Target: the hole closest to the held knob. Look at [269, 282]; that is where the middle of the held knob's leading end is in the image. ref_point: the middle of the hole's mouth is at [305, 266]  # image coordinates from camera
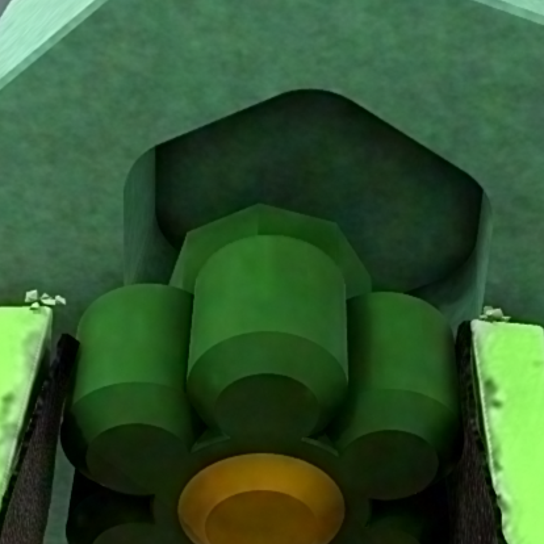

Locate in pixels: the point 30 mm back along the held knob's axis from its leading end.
[262, 494]

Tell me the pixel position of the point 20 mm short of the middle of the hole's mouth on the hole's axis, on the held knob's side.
[288, 378]

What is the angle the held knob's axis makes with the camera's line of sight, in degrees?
40 deg

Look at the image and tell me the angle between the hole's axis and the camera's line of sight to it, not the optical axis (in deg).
33 deg

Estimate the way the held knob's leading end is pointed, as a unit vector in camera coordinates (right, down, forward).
[-0.07, -0.61, 0.79]

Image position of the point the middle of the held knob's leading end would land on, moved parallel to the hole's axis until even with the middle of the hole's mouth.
[271, 267]

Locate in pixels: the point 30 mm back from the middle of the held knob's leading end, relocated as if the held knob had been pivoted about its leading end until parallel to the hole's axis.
[234, 465]

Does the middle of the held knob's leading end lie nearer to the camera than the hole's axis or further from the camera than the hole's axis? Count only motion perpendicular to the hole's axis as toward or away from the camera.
Further

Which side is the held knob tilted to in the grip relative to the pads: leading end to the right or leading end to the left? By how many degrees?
0 deg

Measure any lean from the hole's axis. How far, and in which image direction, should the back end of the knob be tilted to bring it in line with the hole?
6° to the left

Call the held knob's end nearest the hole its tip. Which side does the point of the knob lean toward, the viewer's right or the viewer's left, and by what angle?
The viewer's left, 6°

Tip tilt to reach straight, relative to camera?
6° away from the camera.
